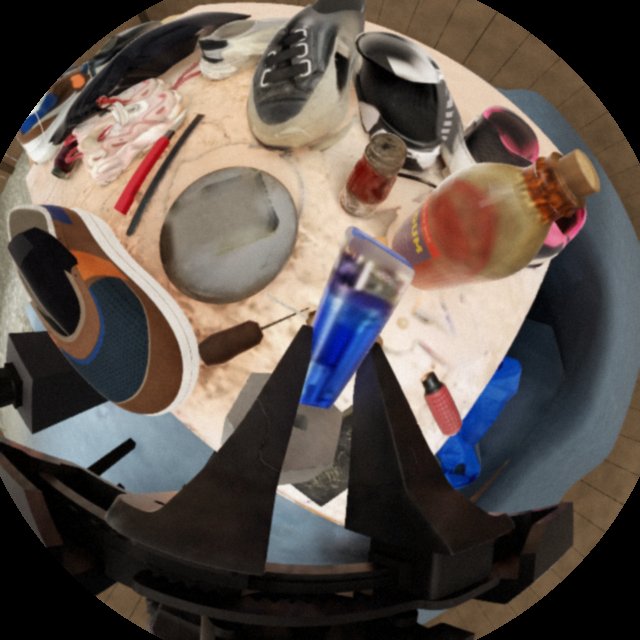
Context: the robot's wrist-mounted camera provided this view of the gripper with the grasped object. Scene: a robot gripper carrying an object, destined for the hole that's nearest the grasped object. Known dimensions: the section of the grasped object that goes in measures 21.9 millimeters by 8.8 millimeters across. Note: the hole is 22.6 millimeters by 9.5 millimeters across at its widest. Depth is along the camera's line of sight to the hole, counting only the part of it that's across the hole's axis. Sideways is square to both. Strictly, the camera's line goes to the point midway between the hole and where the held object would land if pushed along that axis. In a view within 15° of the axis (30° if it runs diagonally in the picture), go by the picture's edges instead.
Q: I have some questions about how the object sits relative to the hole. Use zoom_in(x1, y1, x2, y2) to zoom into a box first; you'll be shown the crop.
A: zoom_in(180, 250, 440, 510)
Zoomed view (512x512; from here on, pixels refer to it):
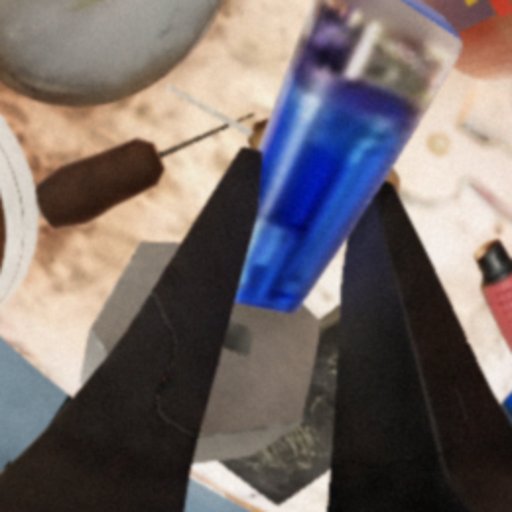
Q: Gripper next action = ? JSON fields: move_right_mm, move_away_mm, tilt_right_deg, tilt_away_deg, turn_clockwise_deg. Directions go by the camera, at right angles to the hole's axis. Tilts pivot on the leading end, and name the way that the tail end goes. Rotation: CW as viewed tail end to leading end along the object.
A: {"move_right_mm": -3.2, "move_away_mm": 0.3, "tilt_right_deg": 4, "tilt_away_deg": 5, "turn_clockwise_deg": 11}
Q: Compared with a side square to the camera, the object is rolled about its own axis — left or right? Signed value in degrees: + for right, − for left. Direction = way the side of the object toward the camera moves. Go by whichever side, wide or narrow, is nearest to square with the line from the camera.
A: 18
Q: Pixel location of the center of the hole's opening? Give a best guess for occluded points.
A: (216,328)
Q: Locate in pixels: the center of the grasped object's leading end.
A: (254,294)
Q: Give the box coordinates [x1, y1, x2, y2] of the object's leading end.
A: [213, 273, 294, 316]
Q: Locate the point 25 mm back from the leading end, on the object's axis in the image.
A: (284,234)
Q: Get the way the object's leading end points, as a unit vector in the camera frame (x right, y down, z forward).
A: [-0.29, 0.74, 0.61]
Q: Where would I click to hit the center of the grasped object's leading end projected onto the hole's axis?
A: (243,287)
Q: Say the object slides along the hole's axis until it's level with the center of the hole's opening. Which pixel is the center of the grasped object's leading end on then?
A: (225,335)
